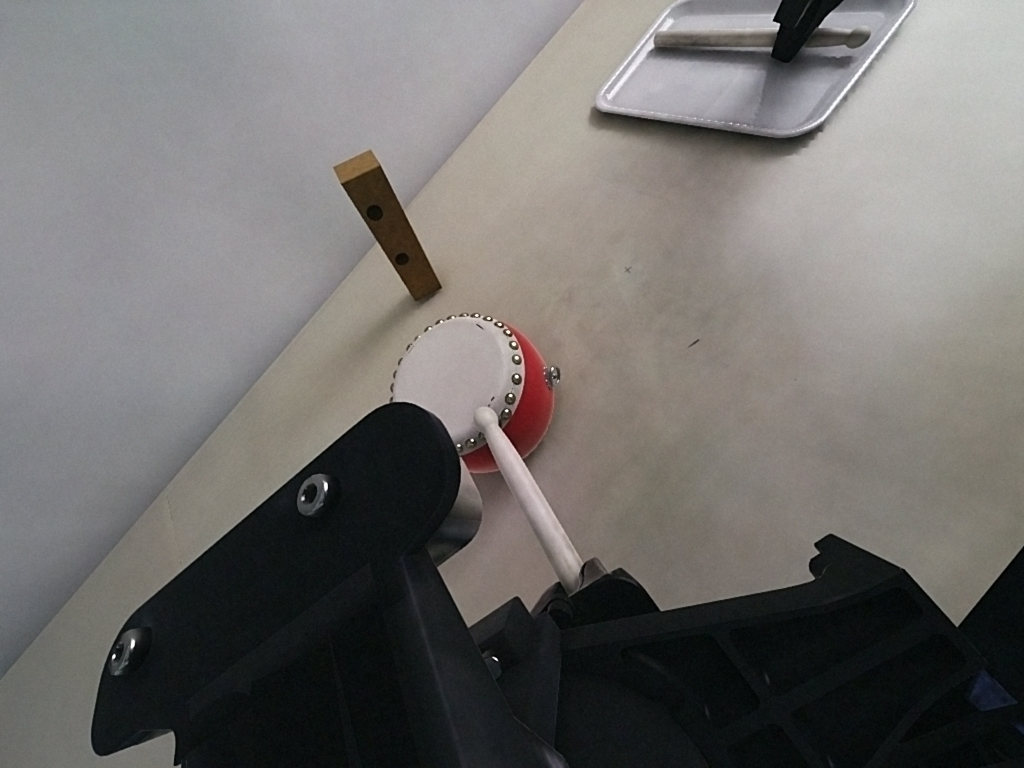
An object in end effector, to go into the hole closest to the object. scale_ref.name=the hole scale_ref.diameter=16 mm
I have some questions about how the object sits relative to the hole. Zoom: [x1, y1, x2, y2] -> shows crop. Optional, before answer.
[160, 70, 610, 520]
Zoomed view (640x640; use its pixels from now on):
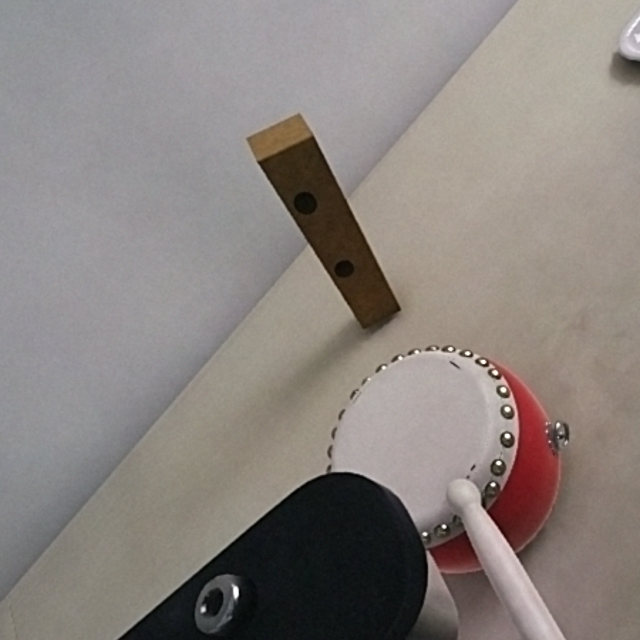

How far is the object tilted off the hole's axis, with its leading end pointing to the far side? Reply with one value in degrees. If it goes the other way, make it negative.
+1

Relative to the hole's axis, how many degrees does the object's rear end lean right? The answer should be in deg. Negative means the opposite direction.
+1

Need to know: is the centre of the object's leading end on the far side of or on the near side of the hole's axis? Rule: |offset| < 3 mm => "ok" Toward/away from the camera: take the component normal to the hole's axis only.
ok

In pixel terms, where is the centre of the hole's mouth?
(305, 203)

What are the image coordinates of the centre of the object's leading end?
(454, 482)

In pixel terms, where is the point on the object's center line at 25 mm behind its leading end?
(479, 526)

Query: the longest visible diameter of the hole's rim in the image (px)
24

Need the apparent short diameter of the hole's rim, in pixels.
22

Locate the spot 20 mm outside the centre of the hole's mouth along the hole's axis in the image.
(313, 217)

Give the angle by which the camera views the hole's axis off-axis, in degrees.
28

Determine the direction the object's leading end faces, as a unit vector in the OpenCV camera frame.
[-0.48, -0.72, 0.50]

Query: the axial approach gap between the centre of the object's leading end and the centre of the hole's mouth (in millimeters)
256.1

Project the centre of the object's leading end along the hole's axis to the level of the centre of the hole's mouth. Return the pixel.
(305, 203)
